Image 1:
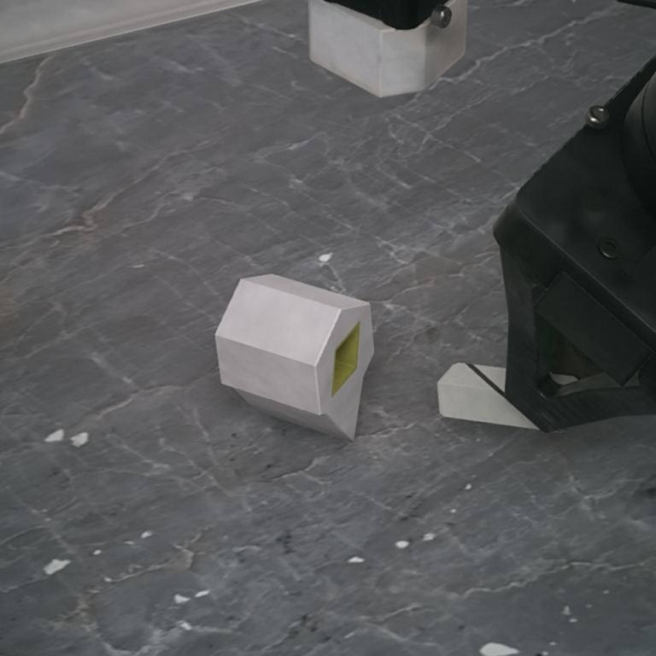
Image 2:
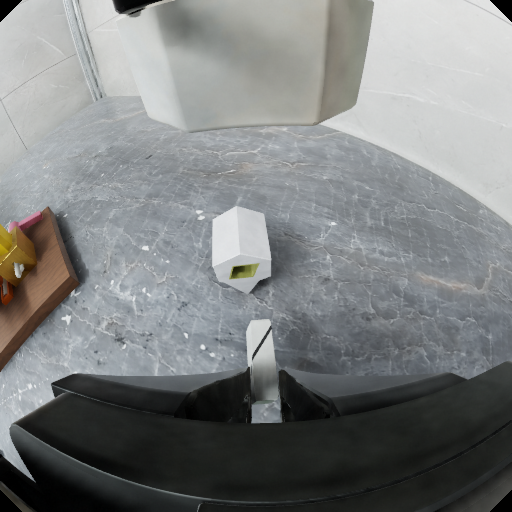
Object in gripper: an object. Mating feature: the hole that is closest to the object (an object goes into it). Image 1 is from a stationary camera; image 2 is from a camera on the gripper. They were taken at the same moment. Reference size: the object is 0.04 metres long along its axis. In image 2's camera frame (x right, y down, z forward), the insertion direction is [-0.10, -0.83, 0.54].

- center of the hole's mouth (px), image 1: (345, 359)
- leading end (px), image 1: (445, 388)
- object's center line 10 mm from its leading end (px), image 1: (476, 392)
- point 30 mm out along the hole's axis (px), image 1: (442, 388)
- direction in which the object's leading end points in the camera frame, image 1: [-0.81, -0.09, 0.58]
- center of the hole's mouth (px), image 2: (243, 271)
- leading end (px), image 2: (257, 323)
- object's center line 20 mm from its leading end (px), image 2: (260, 360)
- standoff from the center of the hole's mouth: 28.3 mm
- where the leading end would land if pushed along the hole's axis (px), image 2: (252, 274)
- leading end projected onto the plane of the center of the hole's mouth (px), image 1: (355, 360)

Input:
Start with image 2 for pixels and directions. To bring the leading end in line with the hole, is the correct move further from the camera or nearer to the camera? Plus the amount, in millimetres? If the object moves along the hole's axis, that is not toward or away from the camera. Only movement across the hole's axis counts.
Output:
4.0 mm nearer

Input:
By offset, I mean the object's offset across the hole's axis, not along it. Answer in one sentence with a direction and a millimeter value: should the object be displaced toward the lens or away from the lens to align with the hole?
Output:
It should be displaced 4.0 mm toward the lens.

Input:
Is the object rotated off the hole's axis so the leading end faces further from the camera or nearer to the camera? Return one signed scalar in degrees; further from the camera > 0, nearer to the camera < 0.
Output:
12.9

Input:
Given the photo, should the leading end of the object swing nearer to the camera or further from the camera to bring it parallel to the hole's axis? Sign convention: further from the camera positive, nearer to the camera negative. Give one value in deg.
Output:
-12.9

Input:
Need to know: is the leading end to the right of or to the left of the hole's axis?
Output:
right

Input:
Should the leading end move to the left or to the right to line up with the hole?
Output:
left

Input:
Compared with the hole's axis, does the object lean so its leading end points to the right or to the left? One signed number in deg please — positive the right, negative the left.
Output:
1.5

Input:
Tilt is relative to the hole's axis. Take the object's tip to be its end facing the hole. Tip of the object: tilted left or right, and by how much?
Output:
Right by 1.5°
